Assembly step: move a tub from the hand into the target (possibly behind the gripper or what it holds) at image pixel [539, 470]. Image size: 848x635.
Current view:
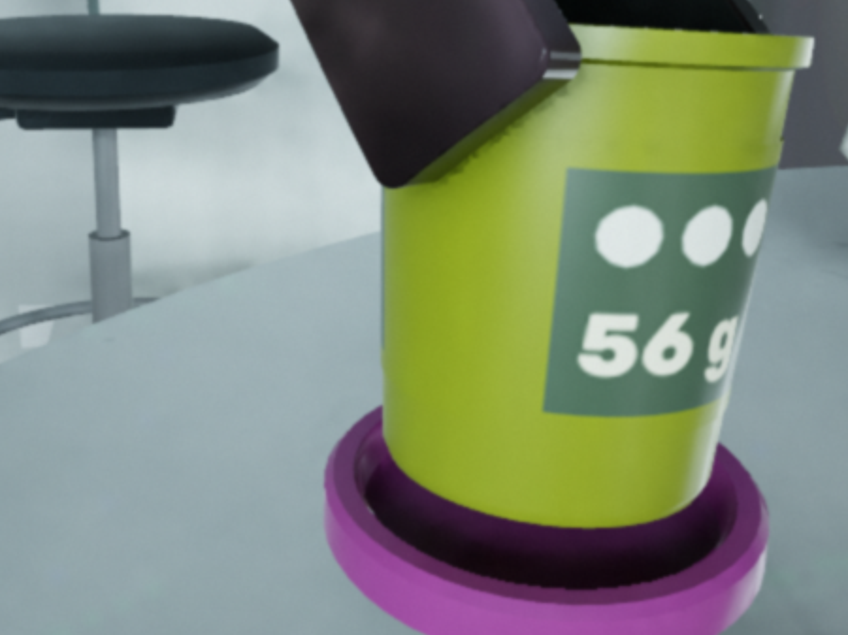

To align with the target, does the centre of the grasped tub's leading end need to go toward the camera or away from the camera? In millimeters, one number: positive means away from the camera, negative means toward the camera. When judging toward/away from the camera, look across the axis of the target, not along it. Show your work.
Bottom at [541, 452], target at [539, 470]
Gap along the axis ≈ 2.2 mm
Pushed straight in, it lands at [540, 469]
Its miss has a component of 0.9 px away from the camera
Scale that way ≈ 4.45 px/mm
Offset = 0.9 / 4.45 = 0.2 mm
Answer: -0.2
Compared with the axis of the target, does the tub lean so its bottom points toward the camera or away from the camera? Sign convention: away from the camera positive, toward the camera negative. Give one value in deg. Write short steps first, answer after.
If it were straight, the tub would be seen about 61° from end-on
It's seen about 67° from end-on
Its top leans 67 - 61 = 6° away from the camera, so its bottom points toward the camera
Answer: -6
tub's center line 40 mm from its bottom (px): [570, 109]
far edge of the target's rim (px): [544, 388]
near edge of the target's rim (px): [533, 584]
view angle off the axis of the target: 60 degrees
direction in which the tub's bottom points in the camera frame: [-0.05, 0.99, 0.15]
